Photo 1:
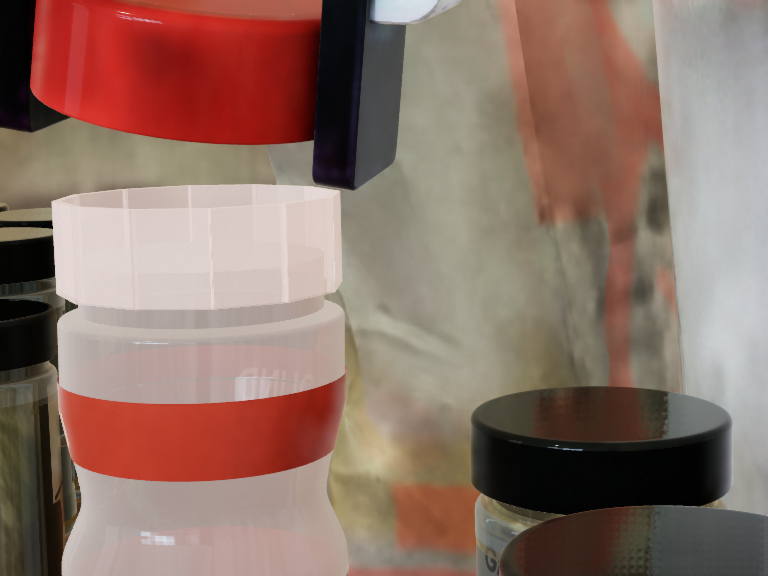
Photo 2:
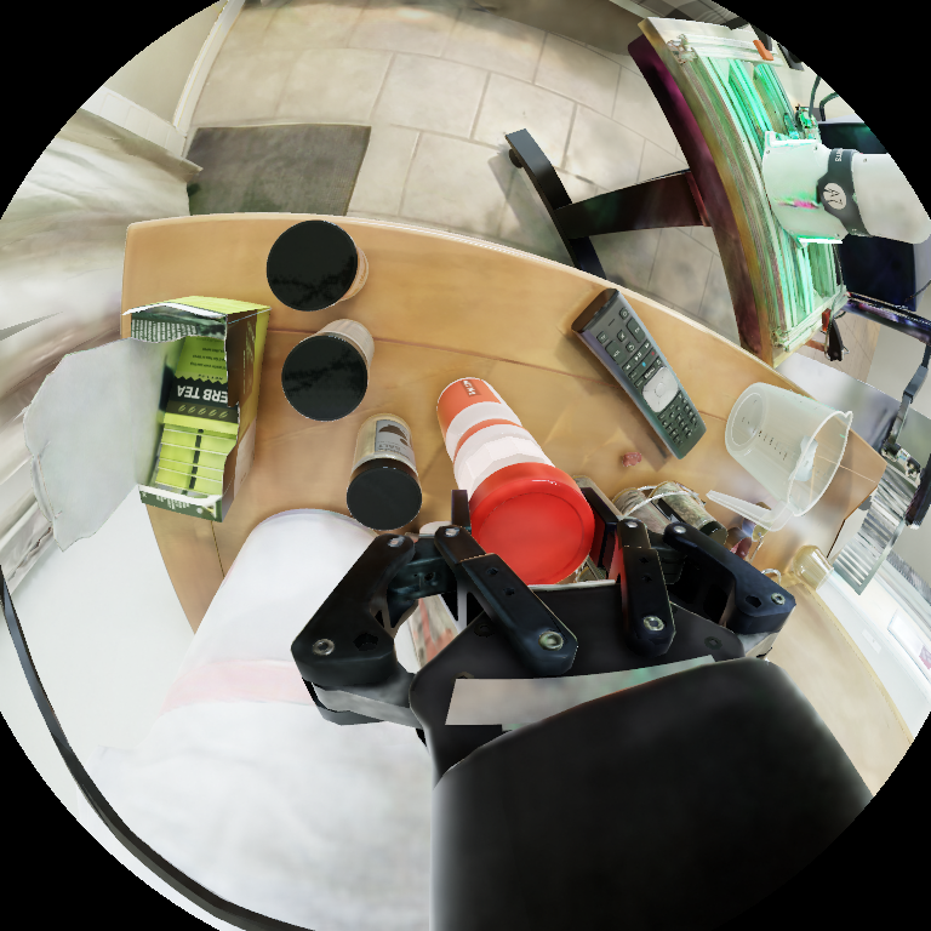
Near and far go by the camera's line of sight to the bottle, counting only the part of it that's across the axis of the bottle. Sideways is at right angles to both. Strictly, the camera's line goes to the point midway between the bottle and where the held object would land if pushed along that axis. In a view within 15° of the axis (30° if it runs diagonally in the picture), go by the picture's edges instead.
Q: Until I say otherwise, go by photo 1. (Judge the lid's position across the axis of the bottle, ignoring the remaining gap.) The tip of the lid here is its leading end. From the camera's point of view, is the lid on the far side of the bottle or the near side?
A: The far side
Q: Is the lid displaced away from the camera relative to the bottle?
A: Yes
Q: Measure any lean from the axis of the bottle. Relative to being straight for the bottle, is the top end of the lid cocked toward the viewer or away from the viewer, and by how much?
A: Toward the viewer, 13°
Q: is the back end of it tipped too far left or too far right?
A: right
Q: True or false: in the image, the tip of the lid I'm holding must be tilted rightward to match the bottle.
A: True
